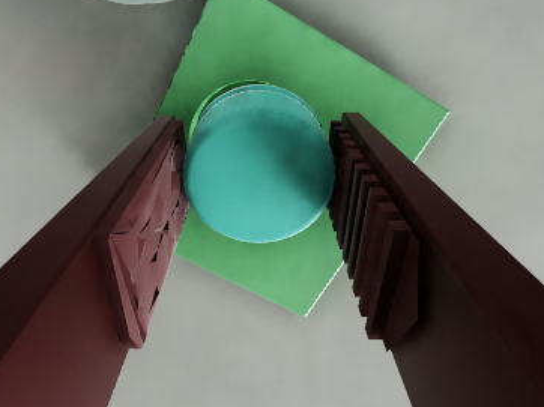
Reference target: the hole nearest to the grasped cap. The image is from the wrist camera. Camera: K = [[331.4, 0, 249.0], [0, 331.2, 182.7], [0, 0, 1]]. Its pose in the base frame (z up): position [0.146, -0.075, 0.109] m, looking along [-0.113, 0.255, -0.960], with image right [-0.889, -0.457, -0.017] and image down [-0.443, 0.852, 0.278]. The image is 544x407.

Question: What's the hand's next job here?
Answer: Tilt the grasped cap's rear end 13.5° toward the top of the picture, pivoting on its leading end. Move the grasped cap 2 mm to the left. Then push it straight in.
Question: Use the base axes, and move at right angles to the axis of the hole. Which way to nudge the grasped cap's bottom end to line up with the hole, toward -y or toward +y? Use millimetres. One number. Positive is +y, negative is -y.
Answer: 1
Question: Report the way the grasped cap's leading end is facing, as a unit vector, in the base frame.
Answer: [0.11, -0.21, -0.97]
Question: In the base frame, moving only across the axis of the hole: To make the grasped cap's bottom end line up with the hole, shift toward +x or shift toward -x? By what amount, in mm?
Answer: 2 mm +x
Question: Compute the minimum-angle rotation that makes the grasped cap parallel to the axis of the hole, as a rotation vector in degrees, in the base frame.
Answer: [12, 6, 0]
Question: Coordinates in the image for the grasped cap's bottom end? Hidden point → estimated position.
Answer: (258, 151)
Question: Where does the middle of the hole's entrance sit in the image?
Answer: (249, 144)
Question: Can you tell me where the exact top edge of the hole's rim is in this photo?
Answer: (249, 80)
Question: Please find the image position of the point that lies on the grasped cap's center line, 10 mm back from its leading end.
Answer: (258, 169)
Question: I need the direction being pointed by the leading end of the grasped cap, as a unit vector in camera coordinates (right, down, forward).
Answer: [0.01, -0.50, 0.87]
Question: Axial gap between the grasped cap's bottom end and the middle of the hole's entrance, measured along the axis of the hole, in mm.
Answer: Can't tell exactly from nearly end-on: probably 5 to 16 mm. A look from the side would settle it.
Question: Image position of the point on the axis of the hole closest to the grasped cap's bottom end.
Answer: (249, 150)
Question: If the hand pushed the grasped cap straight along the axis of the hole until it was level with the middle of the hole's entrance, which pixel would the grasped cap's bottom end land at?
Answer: (257, 144)
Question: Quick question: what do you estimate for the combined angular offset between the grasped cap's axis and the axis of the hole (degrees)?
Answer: 13.5
